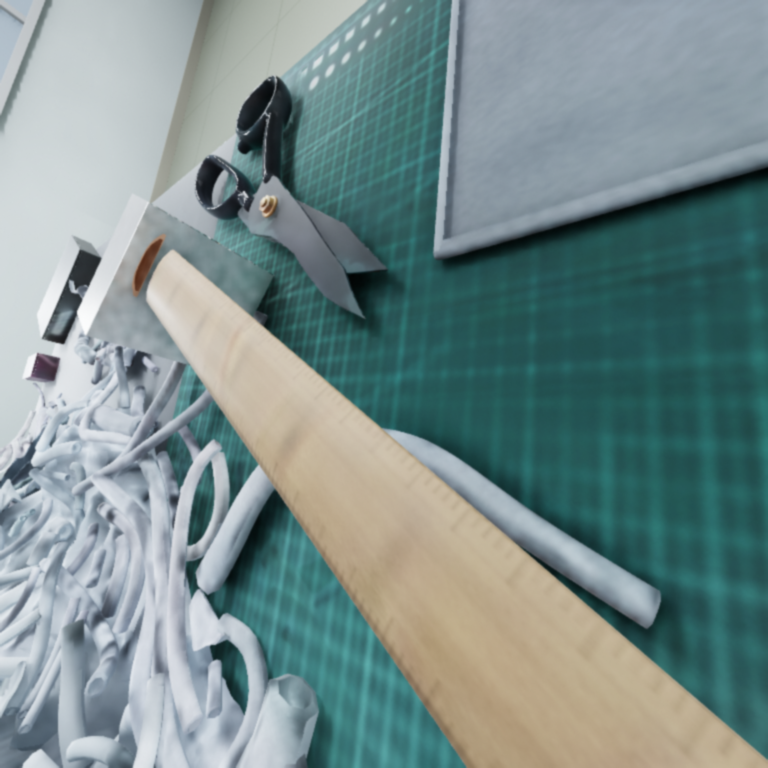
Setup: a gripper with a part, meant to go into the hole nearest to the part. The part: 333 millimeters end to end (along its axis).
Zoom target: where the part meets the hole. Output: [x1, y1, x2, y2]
[90, 210, 240, 360]
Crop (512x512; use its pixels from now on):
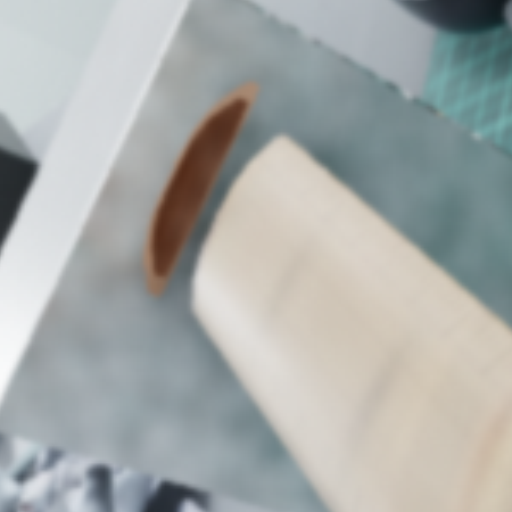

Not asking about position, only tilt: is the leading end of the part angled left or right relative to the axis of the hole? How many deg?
right, 1°

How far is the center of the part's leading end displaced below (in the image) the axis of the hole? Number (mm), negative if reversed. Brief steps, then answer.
Leading end at [230, 221], hole at [190, 183]
Gap along the axis ≈ 13.9 mm
Pushed straight in, it lands at [205, 196]
Its miss has a component of 15.4 px down in the image
Scale that way ≈ 7.77 px/mm
Offset = 15.4 / 7.77 = 2.0 mm
So: 2.0

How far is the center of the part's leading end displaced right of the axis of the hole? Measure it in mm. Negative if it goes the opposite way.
1.2
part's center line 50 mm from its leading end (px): [342, 349]
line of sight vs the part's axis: 18°
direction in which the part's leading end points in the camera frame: [-0.63, -0.46, 0.63]
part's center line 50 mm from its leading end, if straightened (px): [351, 338]
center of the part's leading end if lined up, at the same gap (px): [215, 208]
